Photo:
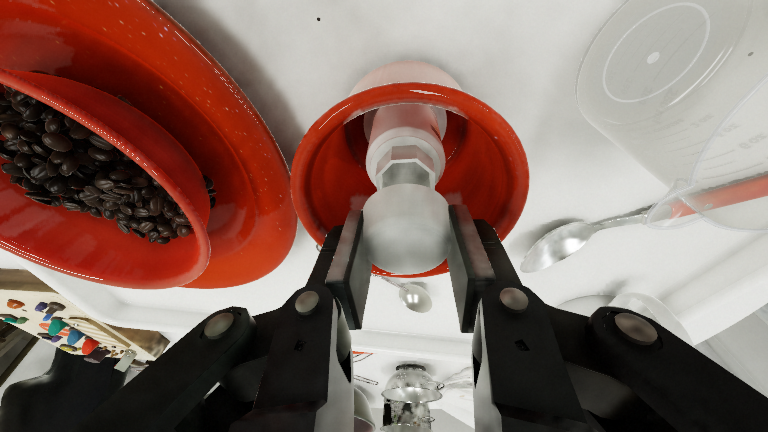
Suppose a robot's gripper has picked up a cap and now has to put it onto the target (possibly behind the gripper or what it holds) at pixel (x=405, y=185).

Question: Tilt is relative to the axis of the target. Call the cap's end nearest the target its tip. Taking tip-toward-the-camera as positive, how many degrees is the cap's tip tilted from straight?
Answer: 6.3 degrees

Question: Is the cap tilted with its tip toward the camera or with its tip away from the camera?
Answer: It's tilted 6.3° with its tip toward the camera.

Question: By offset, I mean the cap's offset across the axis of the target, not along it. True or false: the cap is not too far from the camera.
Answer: False

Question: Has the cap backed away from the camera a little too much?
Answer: Yes

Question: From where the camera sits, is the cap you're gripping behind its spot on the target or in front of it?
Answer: Behind
